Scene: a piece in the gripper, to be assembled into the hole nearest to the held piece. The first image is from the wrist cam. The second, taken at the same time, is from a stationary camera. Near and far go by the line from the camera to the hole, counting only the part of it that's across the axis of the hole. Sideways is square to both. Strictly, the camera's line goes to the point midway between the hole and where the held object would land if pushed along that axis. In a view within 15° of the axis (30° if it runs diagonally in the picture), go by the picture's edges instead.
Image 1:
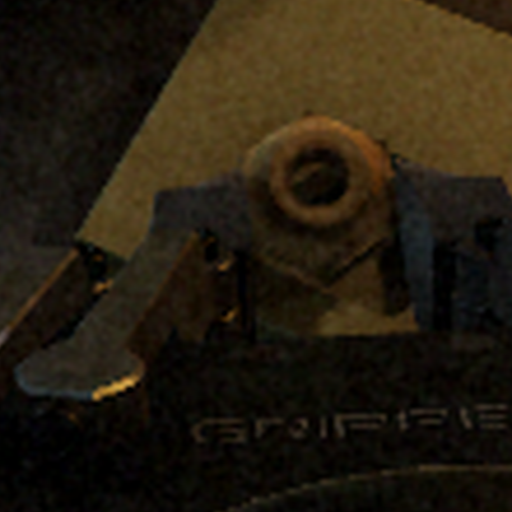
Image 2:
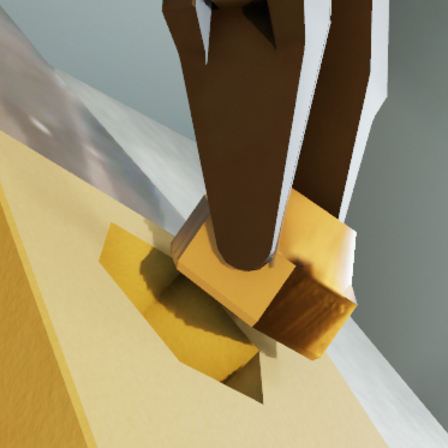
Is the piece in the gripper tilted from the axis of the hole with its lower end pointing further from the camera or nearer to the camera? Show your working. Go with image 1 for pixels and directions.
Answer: If it were straight, the piece would be seen about 29° from end-on
It's seen about 16° from end-on
Its tail end leans 29 - 16 = 13° nearer to the camera, so its lower end points further from the camera
Final answer: further
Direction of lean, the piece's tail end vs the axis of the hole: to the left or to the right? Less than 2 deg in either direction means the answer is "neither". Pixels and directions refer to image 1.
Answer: neither
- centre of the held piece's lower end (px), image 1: (316, 209)
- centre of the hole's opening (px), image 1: (377, 227)
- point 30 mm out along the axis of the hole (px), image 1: (406, 136)
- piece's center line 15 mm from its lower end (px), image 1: (319, 183)
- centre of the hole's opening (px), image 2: (183, 308)
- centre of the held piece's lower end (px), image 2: (238, 304)
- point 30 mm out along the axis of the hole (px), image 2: (333, 152)
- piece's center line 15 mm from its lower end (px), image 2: (297, 219)
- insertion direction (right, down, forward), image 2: [-0.65, 0.73, 0.21]
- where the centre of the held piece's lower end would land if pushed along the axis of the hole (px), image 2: (222, 320)
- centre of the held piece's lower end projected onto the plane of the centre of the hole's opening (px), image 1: (314, 219)
